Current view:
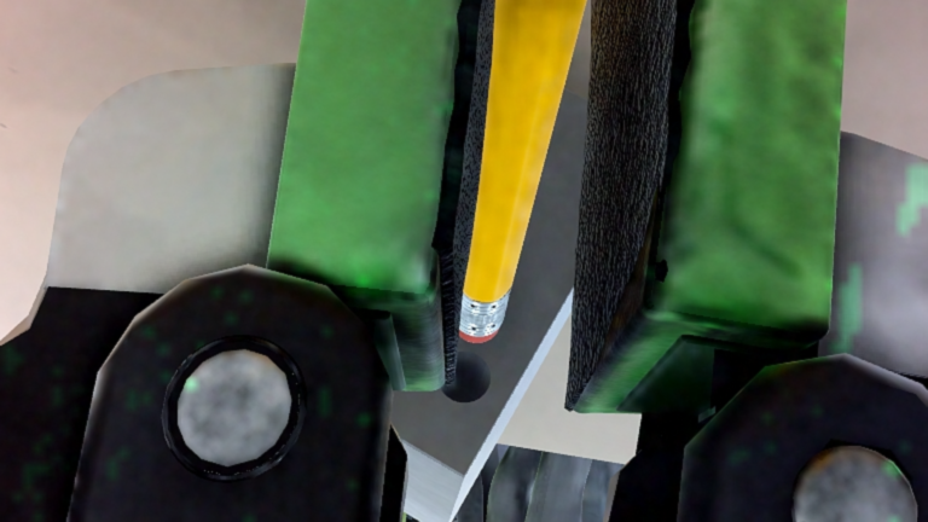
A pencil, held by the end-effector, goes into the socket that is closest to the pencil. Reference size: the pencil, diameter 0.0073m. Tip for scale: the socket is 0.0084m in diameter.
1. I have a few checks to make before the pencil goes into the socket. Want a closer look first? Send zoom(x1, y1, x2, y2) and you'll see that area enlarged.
zoom(320, 180, 590, 450)
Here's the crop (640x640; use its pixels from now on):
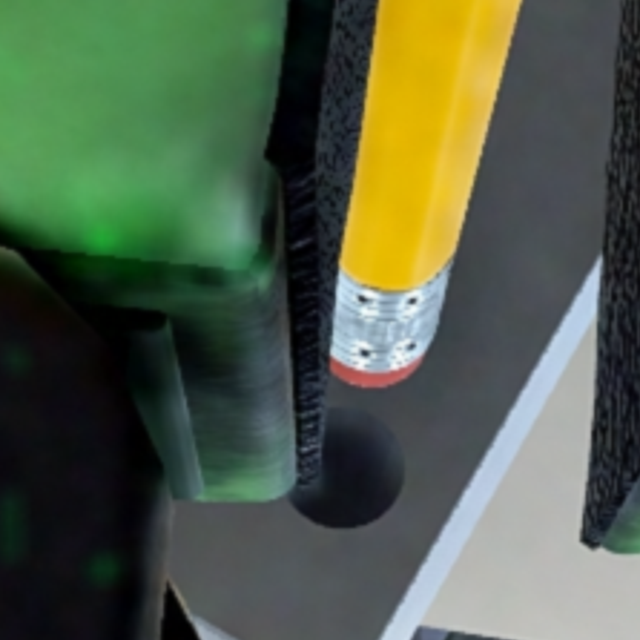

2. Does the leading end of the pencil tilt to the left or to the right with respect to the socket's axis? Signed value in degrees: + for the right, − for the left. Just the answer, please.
1
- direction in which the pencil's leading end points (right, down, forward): [-0.06, 0.41, 0.91]
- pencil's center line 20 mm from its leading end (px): (397,205)
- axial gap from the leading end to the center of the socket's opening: 18.5 mm
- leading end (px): (370,340)

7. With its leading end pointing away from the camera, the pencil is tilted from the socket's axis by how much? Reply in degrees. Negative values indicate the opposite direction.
0
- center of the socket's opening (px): (341,467)
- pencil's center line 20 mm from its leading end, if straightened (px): (403,204)
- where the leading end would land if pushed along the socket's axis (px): (346,438)

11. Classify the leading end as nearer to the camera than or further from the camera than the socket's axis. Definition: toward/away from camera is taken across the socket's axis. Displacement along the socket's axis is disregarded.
further

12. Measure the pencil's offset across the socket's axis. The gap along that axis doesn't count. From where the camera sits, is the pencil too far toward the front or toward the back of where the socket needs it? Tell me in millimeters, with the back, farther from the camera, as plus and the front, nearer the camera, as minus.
+2.0 mm
